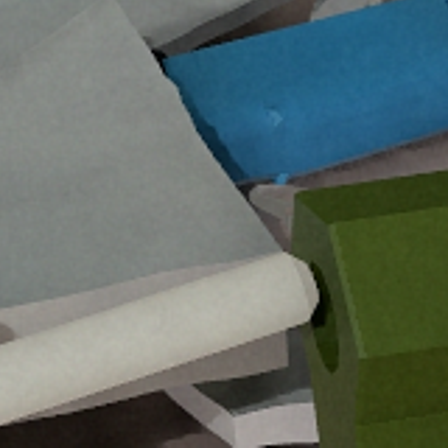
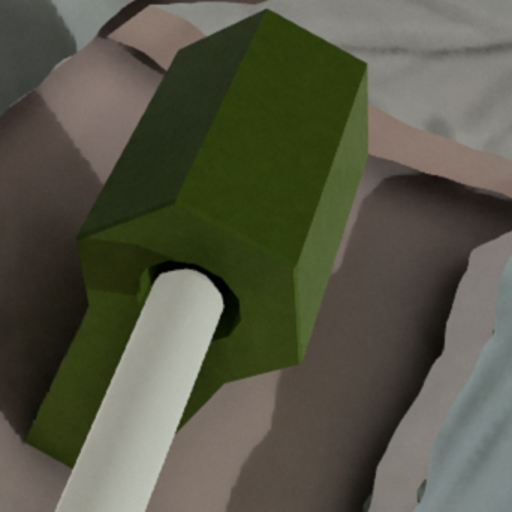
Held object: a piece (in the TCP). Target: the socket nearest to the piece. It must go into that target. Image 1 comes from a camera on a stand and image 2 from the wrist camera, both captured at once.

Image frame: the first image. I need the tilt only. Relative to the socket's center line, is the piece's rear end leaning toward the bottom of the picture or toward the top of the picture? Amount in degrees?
Down, 9 degrees
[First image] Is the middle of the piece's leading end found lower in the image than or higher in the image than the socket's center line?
Higher
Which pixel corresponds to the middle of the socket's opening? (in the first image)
(322, 317)
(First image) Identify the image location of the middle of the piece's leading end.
(310, 281)
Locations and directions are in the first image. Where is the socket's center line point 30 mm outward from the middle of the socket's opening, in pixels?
(17, 363)
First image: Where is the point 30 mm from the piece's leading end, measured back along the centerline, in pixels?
(17, 378)
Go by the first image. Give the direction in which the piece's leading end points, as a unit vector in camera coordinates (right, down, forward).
[0.95, -0.29, 0.09]
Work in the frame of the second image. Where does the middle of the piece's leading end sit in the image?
(193, 282)
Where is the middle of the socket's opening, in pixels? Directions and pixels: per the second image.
(187, 302)
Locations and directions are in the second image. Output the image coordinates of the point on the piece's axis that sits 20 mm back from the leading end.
(121, 459)
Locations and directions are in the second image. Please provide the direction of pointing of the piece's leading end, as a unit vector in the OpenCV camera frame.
[0.37, -0.72, 0.59]
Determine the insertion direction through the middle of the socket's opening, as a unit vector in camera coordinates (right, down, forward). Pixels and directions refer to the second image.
[0.35, -0.61, 0.71]
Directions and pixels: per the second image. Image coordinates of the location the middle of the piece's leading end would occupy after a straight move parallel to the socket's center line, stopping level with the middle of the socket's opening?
(195, 278)
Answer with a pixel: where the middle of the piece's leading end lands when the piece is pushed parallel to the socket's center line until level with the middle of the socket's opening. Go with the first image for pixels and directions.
(316, 281)
